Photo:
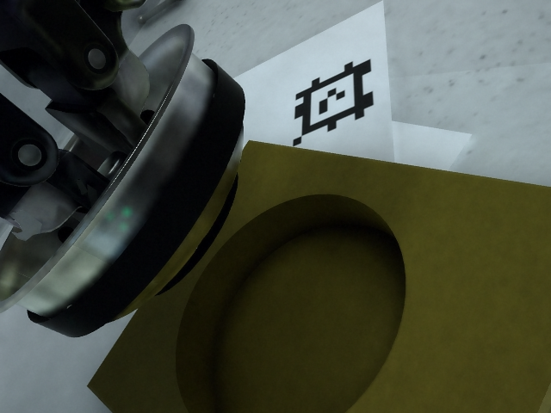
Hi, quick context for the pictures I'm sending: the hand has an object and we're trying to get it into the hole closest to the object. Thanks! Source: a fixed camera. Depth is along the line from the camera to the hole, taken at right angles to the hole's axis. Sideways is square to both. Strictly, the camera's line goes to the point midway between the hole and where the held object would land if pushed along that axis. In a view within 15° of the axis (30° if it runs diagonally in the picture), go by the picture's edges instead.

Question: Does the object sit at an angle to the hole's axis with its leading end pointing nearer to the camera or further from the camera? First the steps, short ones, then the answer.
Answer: If it were straight, the object would be seen about 57° from end-on
It's seen about 69° from end-on
Its back end leans 69 - 57 = 12° further from the camera, so its leading end points nearer to the camera
So: Nearer
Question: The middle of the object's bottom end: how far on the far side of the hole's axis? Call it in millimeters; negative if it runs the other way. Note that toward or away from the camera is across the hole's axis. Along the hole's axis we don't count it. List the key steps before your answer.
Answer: Leading end at [185, 225], hole at [278, 307]
Gap along the axis ≈ 38.9 mm
Pushed straight in, it lands at [268, 290]
Its miss has a component of 17.7 px further from the camera
Scale that way ≈ 2.32 px/mm
Offset = 17.7 / 2.32 = 7.6 mm
So: 7.6
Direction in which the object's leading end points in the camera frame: [0.72, 0.53, 0.45]
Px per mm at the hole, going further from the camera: 2.4
